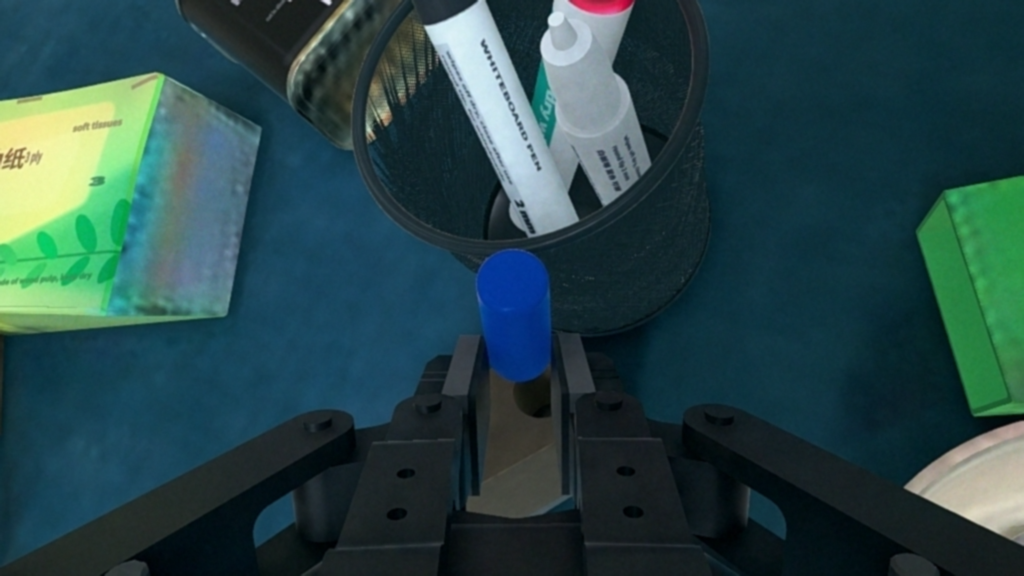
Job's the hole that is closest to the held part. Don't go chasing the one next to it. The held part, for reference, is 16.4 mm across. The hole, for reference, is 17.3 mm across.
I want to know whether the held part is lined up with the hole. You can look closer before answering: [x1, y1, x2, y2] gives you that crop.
[320, 190, 680, 550]
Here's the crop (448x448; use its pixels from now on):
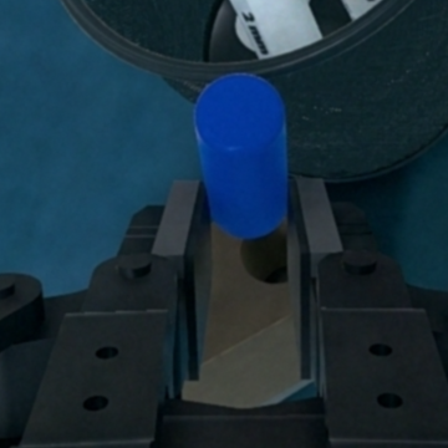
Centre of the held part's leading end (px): (248, 200)
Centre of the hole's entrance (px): (276, 249)
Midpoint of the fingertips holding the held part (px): (248, 240)

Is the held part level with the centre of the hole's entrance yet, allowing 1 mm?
No
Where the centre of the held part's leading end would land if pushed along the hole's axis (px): (269, 259)

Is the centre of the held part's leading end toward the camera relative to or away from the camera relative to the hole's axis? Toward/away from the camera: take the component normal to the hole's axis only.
Toward

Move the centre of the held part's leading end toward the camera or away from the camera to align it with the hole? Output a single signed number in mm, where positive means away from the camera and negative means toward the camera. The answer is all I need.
1.9

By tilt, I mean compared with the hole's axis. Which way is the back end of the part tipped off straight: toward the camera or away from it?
The back end is tipped toward the camera.

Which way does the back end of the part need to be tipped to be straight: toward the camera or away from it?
The back end needs to be tipped away from the camera.

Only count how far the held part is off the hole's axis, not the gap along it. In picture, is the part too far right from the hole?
No

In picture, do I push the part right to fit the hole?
Yes

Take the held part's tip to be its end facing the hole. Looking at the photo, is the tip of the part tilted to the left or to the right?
To the left.
